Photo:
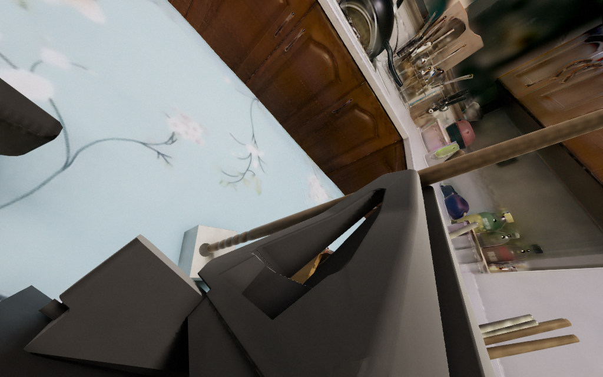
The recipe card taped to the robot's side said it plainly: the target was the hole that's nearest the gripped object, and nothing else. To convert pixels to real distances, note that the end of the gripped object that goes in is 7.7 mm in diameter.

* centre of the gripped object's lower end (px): (210, 248)
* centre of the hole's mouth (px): (205, 249)
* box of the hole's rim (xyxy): [198, 242, 212, 256]
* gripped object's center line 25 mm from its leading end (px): (223, 244)
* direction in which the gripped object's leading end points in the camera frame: [-0.71, 0.33, 0.62]
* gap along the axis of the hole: 2.4 mm
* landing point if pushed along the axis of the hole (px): (209, 248)

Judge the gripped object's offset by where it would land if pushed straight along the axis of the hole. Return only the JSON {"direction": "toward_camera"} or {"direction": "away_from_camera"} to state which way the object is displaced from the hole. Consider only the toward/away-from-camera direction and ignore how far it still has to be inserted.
{"direction": "away_from_camera"}

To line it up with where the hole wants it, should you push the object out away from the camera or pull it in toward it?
Pull in

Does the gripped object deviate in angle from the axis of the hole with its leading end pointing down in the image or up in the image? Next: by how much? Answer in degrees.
0°

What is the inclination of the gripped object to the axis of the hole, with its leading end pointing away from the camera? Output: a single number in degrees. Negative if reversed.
1
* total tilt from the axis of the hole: 1°
